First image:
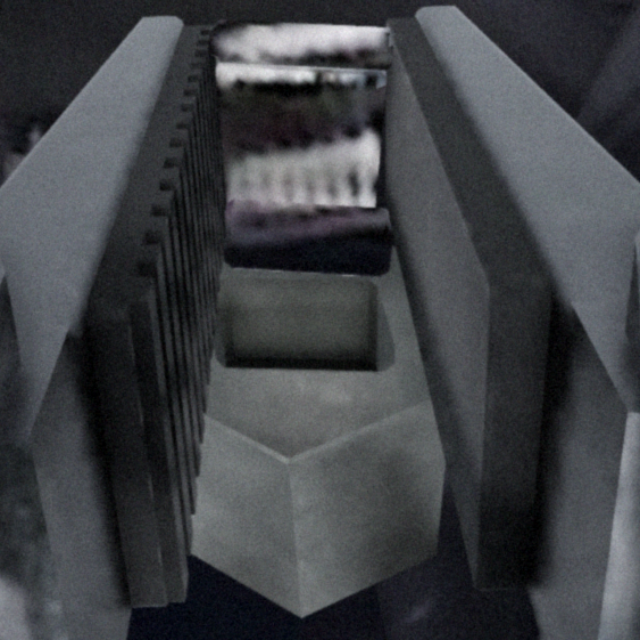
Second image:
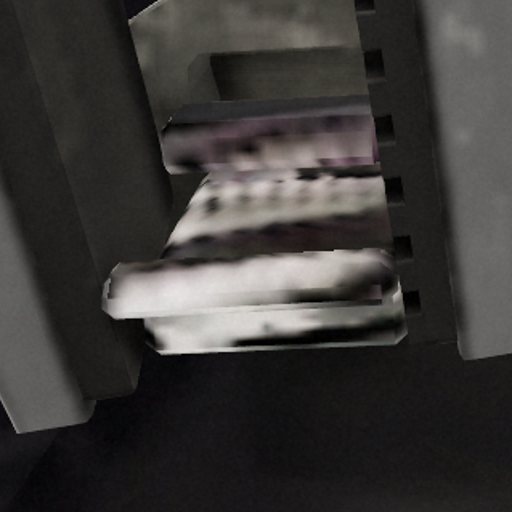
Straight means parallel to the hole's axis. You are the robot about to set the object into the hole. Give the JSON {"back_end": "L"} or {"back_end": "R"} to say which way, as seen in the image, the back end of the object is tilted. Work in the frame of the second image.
{"back_end": "L"}
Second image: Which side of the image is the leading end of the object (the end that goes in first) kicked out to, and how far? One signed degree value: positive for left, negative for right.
-3°
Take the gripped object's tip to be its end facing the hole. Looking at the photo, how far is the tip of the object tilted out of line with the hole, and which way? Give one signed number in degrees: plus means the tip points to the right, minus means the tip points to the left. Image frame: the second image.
3°
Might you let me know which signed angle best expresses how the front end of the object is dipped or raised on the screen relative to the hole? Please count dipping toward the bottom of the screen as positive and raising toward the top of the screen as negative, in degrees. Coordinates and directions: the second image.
-3°
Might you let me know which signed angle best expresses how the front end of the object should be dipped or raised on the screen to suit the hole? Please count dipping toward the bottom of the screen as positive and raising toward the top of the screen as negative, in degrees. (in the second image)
+3°
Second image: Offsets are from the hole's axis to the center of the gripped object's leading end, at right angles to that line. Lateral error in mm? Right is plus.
-0.6 mm
